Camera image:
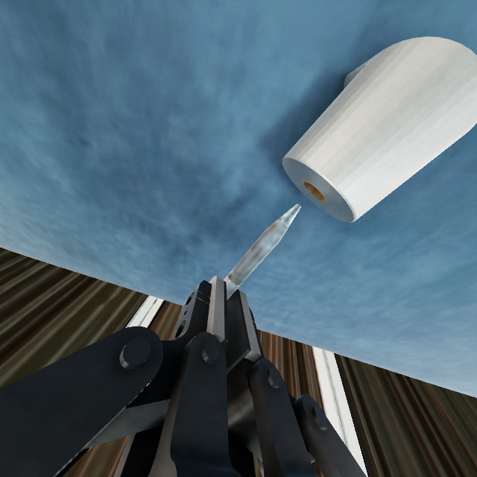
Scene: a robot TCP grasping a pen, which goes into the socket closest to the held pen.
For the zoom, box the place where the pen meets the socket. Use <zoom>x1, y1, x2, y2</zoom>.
<zoom>250, 150, 350, 250</zoom>
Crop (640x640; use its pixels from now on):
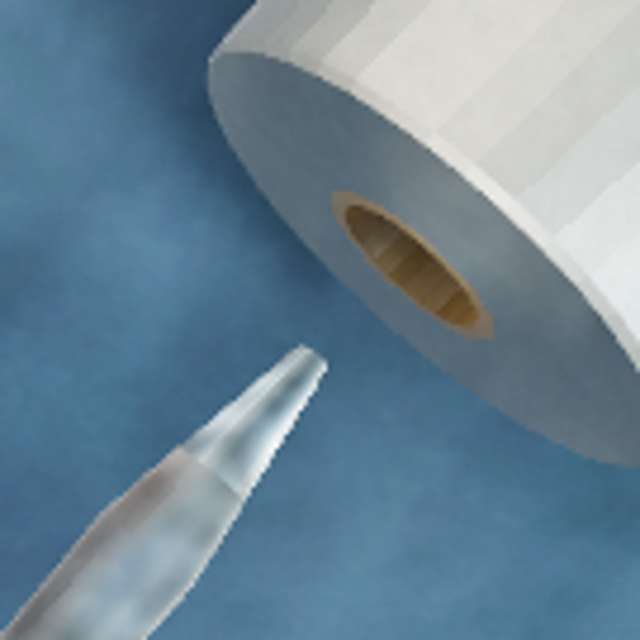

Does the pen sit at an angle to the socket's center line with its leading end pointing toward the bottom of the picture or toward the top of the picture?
Up

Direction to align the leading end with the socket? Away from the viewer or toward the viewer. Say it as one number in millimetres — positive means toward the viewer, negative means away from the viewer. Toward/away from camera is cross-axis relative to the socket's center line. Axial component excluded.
-2.1

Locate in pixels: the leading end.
x=313, y=356

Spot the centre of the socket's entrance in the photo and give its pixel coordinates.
x=409, y=267

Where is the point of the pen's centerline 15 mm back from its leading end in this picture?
x=189, y=499

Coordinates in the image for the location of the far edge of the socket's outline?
x=393, y=281

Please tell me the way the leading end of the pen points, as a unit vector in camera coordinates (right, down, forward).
[0.63, -0.76, -0.17]

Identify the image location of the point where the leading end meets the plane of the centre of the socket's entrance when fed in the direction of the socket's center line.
x=413, y=260
